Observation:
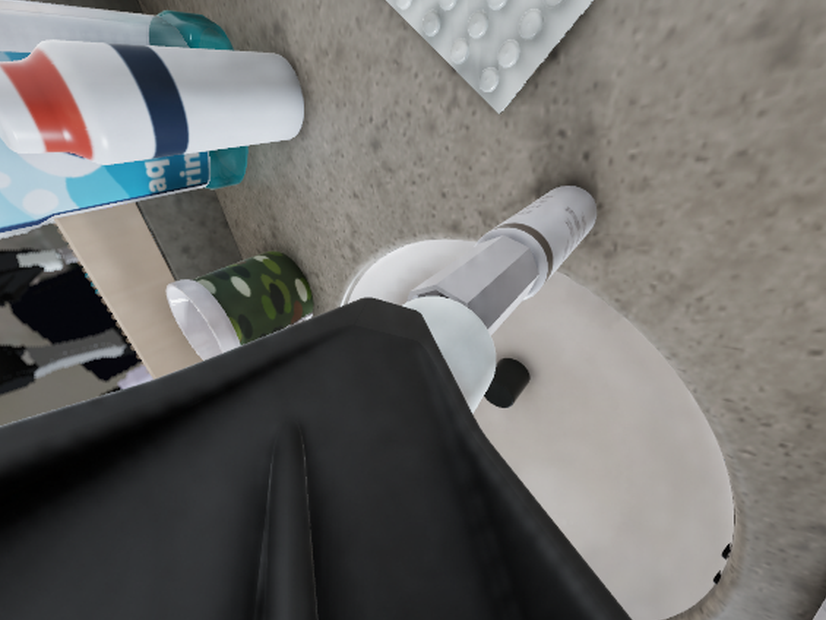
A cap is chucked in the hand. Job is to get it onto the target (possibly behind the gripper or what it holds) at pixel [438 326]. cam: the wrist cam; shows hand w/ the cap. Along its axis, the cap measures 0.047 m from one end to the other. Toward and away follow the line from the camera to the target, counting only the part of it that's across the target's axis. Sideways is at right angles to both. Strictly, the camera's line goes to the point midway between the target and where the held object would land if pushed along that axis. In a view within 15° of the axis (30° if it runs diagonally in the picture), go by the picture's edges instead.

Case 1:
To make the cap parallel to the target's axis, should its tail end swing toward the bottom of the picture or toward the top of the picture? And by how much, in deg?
0°
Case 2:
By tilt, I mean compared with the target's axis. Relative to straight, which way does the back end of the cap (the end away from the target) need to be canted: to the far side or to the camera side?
Far side
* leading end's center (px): [441, 348]
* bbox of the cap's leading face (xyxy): [393, 294, 497, 397]
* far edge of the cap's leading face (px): [409, 376]
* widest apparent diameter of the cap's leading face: 114 px
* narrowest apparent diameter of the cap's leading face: 93 px
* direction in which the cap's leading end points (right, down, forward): [0.53, -0.34, 0.78]
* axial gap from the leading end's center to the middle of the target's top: 5.3 mm
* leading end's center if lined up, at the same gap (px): [428, 335]
